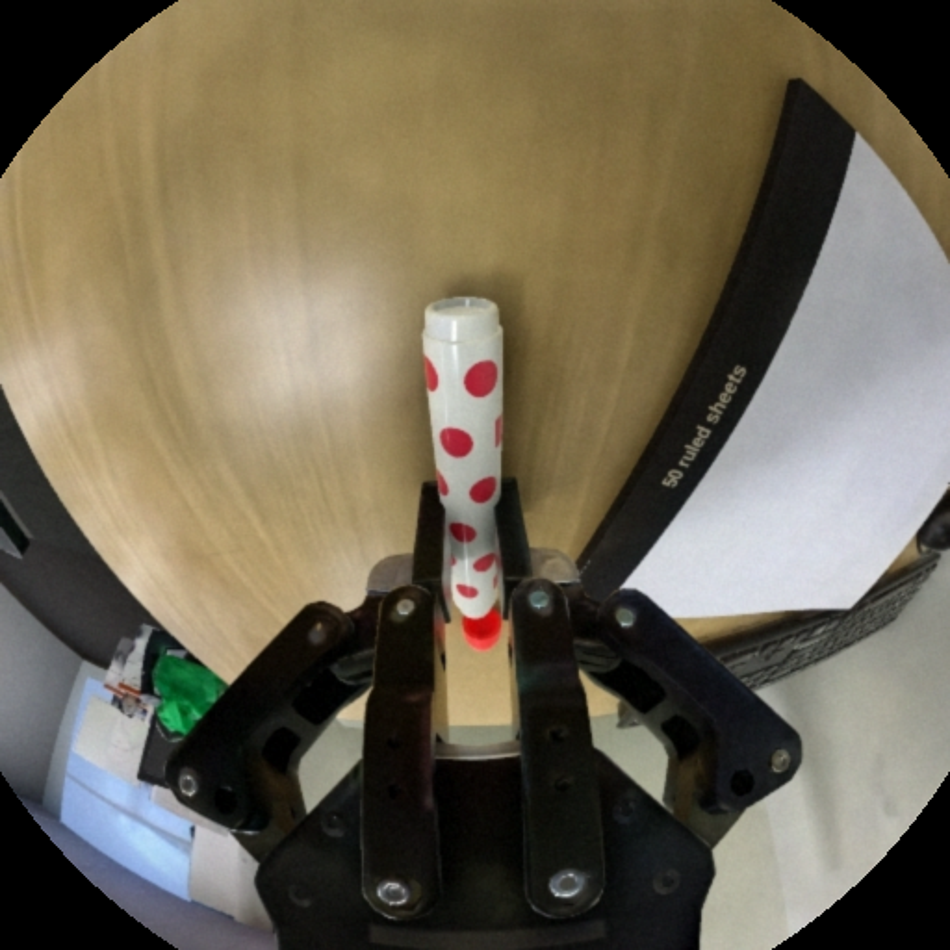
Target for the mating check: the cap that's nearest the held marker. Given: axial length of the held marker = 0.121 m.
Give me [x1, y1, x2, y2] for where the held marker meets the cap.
[350, 510, 540, 700]
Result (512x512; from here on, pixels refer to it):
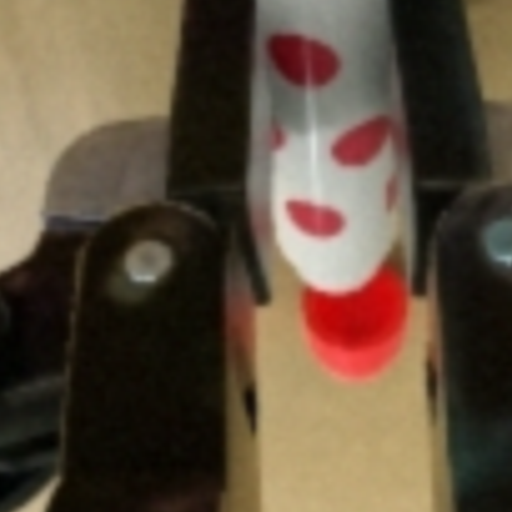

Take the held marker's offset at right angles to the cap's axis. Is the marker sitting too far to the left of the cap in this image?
Yes

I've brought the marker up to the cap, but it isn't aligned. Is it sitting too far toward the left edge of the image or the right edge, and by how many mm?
The left edge, 2.4 mm

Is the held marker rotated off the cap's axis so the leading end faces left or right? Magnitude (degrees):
0°
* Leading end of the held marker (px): (338, 280)
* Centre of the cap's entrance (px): (355, 303)
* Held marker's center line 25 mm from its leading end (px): (334, 191)
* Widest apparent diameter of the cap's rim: 82 px
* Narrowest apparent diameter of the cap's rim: 70 px
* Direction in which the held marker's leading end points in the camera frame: [0.03, 0.76, 0.65]
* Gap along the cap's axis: 11.4 mm
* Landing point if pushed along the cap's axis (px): (340, 313)
